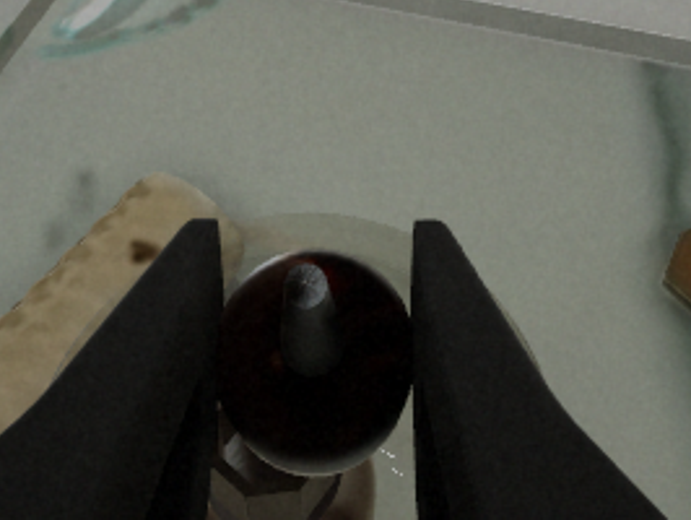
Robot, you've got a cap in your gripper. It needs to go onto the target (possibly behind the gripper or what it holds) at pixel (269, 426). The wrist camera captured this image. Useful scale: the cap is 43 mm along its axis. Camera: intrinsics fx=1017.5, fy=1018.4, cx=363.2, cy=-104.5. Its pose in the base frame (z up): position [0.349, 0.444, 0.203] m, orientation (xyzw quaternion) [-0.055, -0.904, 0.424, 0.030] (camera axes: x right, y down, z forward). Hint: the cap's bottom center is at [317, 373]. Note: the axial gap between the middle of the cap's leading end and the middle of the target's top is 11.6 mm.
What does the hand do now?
Tilt the cap's back end 17 degrees away from the camera, pivoting on its bottom. Shift the cap 5.9 mm left. Then slide it straight on.

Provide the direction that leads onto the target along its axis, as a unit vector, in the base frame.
[0.00, 0.00, -1.00]

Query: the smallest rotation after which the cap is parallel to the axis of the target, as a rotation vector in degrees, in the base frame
[17, -2, 0]
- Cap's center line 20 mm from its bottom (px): [312, 339]
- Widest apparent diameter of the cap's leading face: 200 px
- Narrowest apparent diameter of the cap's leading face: 182 px
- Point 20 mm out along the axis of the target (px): [260, 343]
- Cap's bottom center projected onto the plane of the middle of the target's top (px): [319, 419]
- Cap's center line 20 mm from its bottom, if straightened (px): [312, 278]
